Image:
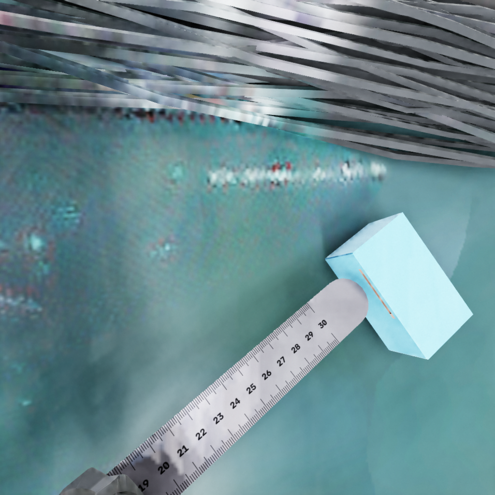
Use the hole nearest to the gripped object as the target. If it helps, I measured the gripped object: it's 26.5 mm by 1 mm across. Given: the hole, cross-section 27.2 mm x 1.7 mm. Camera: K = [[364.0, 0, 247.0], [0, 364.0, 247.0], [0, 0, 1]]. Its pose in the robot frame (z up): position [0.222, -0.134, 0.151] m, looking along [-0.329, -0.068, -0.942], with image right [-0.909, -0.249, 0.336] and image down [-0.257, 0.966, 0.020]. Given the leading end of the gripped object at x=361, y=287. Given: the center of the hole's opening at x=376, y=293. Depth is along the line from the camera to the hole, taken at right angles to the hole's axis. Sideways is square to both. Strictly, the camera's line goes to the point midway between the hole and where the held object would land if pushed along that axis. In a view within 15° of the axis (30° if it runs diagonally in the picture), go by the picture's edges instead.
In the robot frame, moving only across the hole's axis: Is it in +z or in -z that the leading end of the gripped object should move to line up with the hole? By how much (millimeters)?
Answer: 5.6 mm +z
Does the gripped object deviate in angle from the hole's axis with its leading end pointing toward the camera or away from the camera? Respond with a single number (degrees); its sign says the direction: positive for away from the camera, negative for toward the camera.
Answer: 5
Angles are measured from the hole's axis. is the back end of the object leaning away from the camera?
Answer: no
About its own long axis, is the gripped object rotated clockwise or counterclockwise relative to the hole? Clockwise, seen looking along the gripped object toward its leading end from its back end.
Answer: counterclockwise
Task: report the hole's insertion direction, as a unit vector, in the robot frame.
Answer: [-0.65, -0.76, 0.00]
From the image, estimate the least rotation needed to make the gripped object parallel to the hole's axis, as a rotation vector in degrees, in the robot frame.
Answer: [-4, 3, 1]
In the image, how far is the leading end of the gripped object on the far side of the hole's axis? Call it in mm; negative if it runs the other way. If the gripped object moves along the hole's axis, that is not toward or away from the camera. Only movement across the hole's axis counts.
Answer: 2.0
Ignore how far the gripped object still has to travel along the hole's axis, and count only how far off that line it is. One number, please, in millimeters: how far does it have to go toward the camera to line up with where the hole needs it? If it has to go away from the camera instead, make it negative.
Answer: +2.0 mm
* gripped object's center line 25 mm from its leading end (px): x=331, y=315
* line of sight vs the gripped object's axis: 60°
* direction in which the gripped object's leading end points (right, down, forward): [0.76, -0.55, 0.35]
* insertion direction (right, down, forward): [0.78, -0.57, 0.27]
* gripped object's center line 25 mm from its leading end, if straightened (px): x=329, y=315
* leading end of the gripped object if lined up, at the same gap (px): x=372, y=297
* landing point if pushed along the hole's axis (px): x=365, y=284
